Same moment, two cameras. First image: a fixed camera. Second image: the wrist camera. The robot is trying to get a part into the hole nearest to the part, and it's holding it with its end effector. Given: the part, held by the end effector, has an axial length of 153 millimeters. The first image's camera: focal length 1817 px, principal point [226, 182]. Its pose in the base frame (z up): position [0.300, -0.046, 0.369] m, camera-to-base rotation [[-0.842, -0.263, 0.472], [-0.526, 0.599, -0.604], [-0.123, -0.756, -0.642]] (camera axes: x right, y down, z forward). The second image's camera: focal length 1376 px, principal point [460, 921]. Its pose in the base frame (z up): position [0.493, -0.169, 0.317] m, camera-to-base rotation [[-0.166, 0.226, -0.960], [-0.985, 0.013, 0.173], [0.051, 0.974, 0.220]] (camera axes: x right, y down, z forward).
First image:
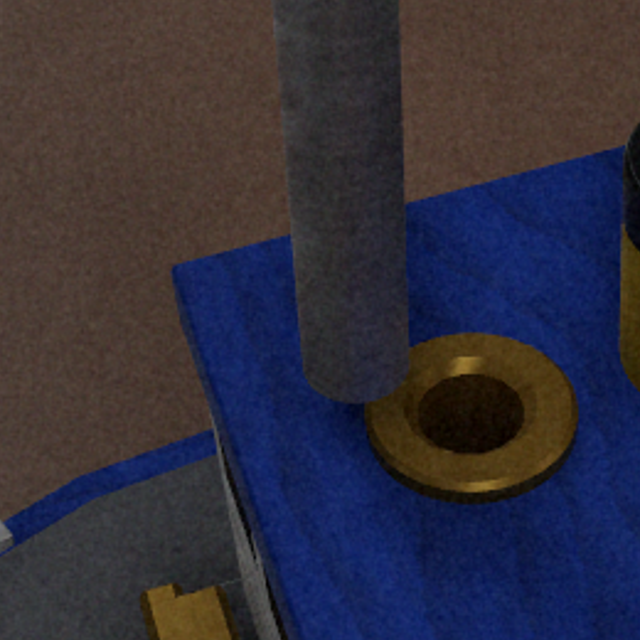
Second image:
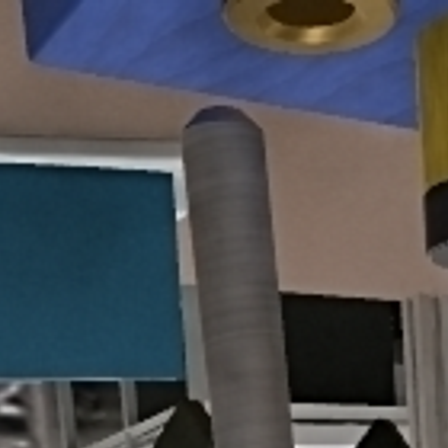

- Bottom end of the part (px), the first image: [356, 379]
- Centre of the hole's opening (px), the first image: [470, 404]
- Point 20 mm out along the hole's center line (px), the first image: [459, 218]
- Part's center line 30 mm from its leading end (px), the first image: [338, 62]
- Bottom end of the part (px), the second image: [219, 113]
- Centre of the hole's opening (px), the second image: [311, 20]
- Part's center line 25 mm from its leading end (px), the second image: [248, 390]
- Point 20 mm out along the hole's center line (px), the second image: [326, 244]
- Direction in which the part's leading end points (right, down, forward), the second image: [-0.07, -0.97, -0.25]
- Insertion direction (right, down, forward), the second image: [-0.05, -0.97, -0.22]
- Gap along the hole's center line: 9 mm
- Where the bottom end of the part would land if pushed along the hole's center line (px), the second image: [211, 10]
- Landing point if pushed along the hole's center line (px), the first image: [365, 456]

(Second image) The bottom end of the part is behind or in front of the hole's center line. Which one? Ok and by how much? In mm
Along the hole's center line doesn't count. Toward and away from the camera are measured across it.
In front, 2 mm

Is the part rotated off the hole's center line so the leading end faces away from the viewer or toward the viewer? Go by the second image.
Toward

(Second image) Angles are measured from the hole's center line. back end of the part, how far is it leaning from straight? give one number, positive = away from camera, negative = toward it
+1.7°

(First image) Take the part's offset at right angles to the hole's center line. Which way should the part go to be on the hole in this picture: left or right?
right

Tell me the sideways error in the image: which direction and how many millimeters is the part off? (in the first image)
Left, 9 mm
